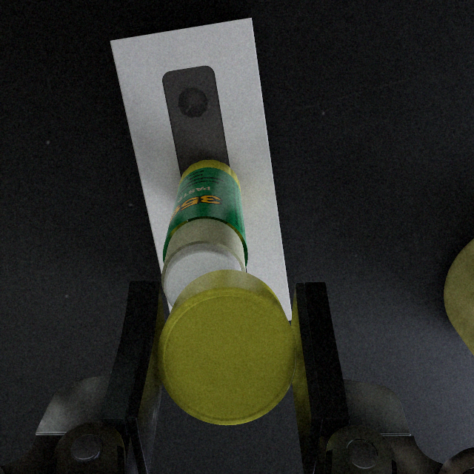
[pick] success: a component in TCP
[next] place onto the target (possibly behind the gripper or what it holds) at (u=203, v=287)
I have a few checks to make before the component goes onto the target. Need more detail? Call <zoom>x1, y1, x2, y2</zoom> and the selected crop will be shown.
<zoom>90, 184, 380, 474</zoom>
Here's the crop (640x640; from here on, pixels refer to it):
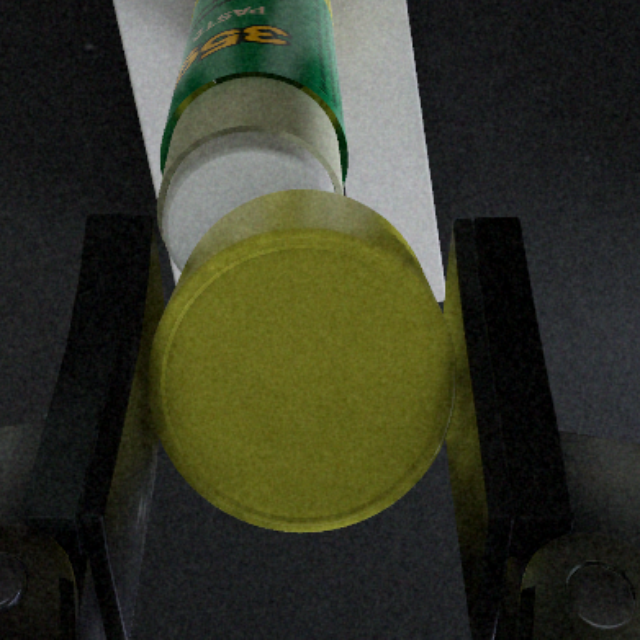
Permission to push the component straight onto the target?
No. Tilt the component's back end 17° away from the viewer, pivoting on its leading end. Shift the component 7 mm to the left and 2 mm away from the viewer. Then guide it straight on.
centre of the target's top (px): x=250, y=228
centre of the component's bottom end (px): x=302, y=315
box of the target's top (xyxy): [160, 145, 339, 306]
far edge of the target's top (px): x=249, y=306
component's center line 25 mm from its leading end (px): x=303, y=373
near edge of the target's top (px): x=251, y=145
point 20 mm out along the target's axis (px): x=245, y=297
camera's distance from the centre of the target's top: 17.8 cm
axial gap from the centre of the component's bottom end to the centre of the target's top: 28 mm
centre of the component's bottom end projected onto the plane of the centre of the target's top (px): x=300, y=214
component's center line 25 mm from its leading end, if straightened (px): x=306, y=439
